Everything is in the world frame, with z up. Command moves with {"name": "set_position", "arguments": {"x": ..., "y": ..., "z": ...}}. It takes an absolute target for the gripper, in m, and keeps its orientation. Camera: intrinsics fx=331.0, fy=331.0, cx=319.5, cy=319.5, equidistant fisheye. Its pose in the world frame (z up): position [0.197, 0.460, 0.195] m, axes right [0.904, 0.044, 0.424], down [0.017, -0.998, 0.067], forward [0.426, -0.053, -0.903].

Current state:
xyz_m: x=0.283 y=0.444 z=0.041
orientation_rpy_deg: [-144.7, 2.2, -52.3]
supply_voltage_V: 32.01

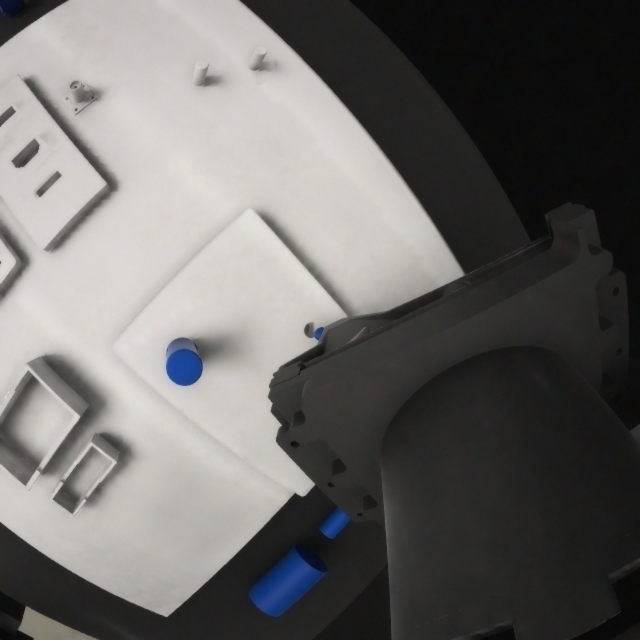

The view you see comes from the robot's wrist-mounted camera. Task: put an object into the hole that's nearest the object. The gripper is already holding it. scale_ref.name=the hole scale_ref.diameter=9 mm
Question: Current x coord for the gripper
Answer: 0.283 m

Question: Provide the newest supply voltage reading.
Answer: 32.01 V

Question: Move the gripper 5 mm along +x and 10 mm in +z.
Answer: {"name": "set_position", "arguments": {"x": 0.288, "y": 0.444, "z": 0.051}}

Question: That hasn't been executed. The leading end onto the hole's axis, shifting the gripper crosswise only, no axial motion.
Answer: {"name": "set_position", "arguments": {"x": 0.279, "y": 0.446, "z": 0.041}}
